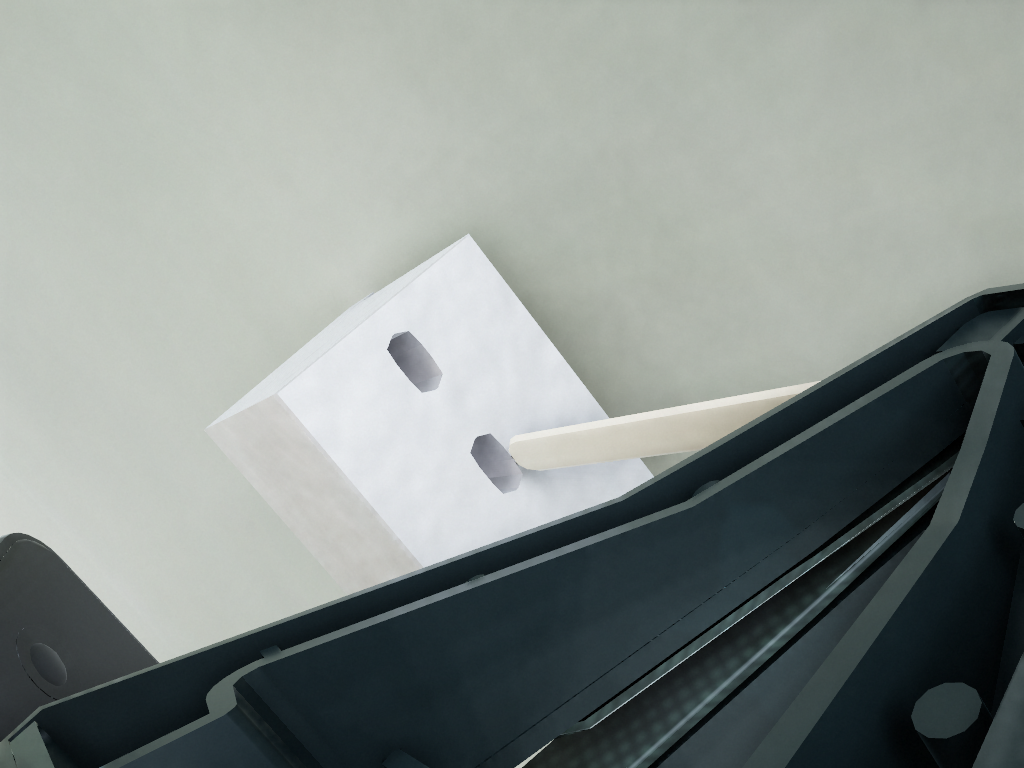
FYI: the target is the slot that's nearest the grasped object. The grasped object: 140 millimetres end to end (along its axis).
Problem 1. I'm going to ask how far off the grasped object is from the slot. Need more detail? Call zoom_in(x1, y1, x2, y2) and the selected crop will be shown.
zoom_in(410, 340, 710, 640)
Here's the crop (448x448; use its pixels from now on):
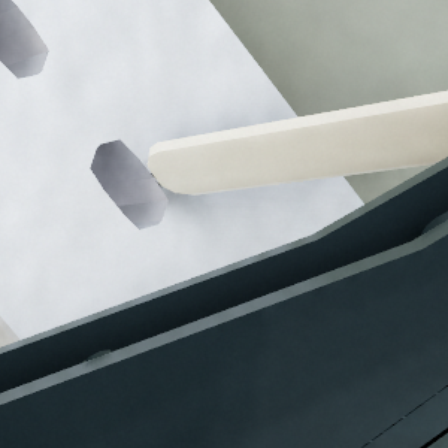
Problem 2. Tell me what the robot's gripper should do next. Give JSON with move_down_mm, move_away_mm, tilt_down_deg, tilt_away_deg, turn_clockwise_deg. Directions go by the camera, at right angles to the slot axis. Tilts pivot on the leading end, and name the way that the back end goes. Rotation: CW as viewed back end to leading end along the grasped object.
{"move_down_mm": 0.7, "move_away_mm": -1.8, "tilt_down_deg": 0, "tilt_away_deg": -11, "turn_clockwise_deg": 0}
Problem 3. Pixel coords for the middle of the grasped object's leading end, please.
[155, 172]
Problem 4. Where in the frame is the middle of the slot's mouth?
[129, 184]
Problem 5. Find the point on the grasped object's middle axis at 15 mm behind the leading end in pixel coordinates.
[269, 154]
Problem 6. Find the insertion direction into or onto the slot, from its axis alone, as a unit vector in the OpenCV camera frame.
[-0.45, 0.13, 0.88]
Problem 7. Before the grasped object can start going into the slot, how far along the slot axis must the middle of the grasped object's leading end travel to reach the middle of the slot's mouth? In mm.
1.7 mm
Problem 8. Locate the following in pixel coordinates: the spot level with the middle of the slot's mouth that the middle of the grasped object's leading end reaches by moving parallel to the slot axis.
[146, 173]
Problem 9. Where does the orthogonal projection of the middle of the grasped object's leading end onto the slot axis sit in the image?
[138, 183]
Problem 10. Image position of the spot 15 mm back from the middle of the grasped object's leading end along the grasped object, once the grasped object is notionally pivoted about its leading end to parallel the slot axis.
[241, 159]
